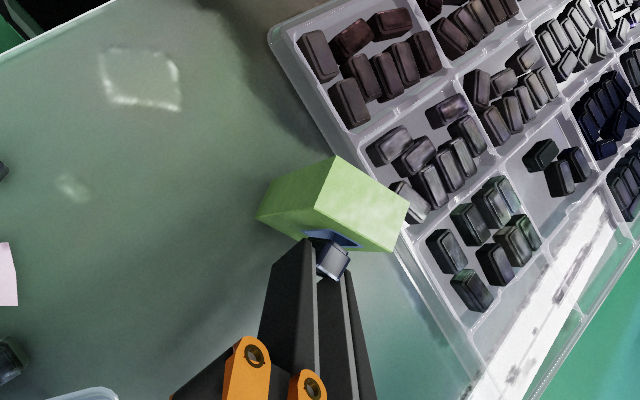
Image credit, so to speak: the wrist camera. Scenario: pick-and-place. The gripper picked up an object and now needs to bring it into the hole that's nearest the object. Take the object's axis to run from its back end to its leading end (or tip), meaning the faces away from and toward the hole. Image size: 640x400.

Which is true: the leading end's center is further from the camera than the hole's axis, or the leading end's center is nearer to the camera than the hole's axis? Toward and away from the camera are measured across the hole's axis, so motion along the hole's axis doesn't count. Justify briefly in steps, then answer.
Leading end at [327, 244], hole at [330, 238]
Gap along the axis ≈ 4.1 mm
Pushed straight in, it lands at [331, 235]
Its miss has a component of 3.0 px nearer to the camera
Scale that way ≈ 0.48 px/mm
Offset = 3.0 / 0.48 = 6.2 mm
=> Nearer
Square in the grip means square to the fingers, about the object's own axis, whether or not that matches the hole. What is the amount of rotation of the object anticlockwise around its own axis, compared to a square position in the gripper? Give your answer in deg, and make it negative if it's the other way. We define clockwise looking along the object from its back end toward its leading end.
1
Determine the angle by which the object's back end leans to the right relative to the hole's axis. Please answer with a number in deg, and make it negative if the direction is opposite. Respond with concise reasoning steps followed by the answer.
Leading end at [327, 244]
10 mm back along its center line: [316, 263]
If it were straight, that would be at [319, 265]
The difference has a component of 3.4 px to the left
At about 2.29 px/mm, that's 3.4 / 2.29 = 1.5 mm
Its back end leans asin(1.5 / 10) = 9° that way, so its leading end points to the right
=> -9
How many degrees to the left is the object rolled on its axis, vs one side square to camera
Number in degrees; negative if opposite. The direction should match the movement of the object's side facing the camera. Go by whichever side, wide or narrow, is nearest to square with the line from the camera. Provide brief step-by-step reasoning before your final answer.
Across its leading end, its midline runs from [319, 237] to [336, 250]
Square to the camera, that would run from [317, 237] to [338, 250]
So it's rolled about 26° to the right
=> -26
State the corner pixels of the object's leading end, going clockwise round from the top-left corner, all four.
[307, 236], [332, 239], [350, 253], [324, 248]
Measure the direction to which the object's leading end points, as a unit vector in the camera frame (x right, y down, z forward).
[0.51, -0.81, 0.28]
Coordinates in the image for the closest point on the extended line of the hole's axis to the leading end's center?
[326, 246]
